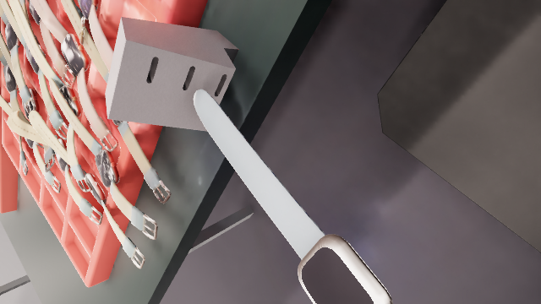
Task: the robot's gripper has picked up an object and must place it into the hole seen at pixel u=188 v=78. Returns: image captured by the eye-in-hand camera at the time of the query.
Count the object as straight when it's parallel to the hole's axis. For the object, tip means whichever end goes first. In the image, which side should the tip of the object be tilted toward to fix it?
Right
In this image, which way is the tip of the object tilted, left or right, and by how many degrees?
Left, 10.2 degrees
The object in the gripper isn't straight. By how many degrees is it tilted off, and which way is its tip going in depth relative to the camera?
4.8°, tip toward the camera
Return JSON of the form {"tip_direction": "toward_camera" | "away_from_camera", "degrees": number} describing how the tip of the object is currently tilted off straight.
{"tip_direction": "toward_camera", "degrees": 4.8}
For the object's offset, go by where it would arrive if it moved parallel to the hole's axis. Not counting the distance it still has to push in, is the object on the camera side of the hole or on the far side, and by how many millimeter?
On the far side, 8.9 mm.
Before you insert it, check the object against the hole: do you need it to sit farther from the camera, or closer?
Closer
